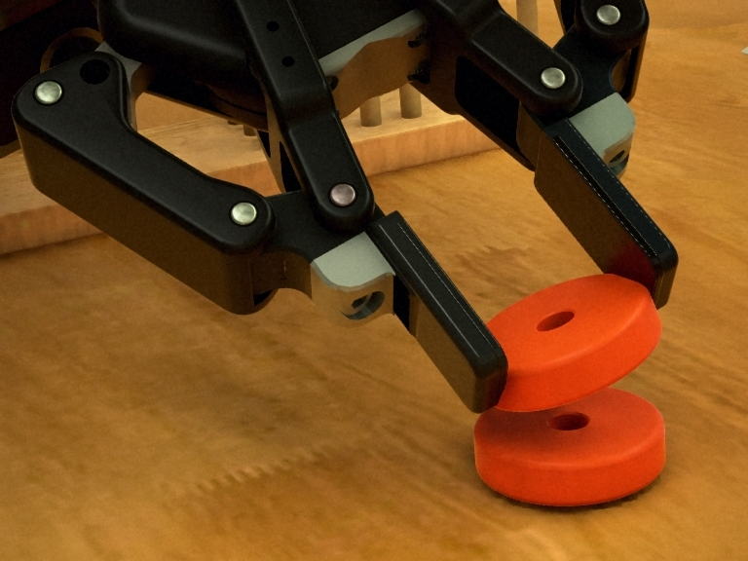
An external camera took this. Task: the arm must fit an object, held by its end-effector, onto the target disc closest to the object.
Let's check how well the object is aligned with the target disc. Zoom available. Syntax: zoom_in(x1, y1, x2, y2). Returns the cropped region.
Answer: zoom_in(318, 131, 748, 561)
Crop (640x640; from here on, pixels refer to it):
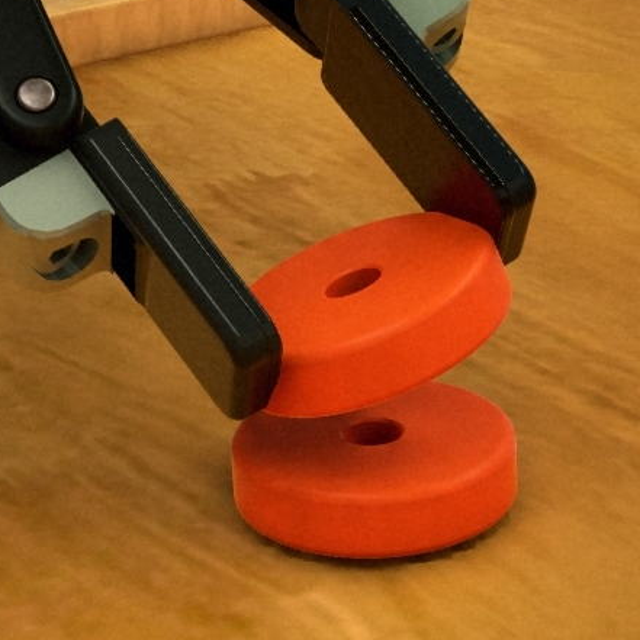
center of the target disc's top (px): (372, 431)
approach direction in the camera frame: [0.08, 0.93, 0.36]
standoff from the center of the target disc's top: 13 mm
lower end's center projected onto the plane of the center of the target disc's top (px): (382, 435)
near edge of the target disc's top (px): (375, 495)
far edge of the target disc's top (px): (369, 372)
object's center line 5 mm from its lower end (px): (364, 311)

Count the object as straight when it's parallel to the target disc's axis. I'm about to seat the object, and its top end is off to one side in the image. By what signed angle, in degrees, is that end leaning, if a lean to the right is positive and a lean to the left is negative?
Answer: -18°

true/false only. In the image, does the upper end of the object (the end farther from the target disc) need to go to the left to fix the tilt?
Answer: false
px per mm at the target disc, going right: 7.6
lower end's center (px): (378, 343)

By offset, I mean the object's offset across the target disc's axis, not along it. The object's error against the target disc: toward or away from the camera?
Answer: Toward
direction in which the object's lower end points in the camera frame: [0.39, 0.86, 0.32]
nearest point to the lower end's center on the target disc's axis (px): (368, 339)
